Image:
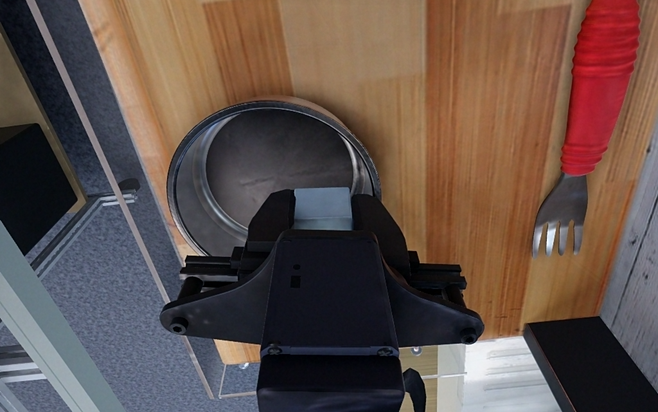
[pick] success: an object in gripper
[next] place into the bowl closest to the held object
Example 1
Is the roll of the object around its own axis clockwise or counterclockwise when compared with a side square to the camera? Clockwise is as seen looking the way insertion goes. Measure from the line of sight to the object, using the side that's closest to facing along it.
Counterclockwise
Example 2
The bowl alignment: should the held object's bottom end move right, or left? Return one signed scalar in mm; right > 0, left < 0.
-21.5
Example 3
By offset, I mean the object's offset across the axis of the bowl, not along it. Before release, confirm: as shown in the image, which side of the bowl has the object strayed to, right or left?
Right
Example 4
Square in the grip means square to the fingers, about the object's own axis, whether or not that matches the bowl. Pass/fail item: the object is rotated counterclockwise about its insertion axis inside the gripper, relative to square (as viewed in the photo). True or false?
True
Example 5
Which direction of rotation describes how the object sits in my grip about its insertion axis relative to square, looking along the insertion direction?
Counterclockwise
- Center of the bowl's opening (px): (275, 205)
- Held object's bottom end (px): (323, 210)
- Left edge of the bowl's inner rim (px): (174, 197)
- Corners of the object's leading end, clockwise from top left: (294, 187), (349, 185), (350, 231), (299, 233)
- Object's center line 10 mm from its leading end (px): (323, 223)
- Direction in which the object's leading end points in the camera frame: [0.00, -0.56, 0.83]
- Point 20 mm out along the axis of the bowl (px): (270, 231)
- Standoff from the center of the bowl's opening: 2.1 mm
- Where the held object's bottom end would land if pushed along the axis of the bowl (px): (323, 207)
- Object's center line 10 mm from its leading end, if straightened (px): (323, 223)
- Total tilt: 2 degrees
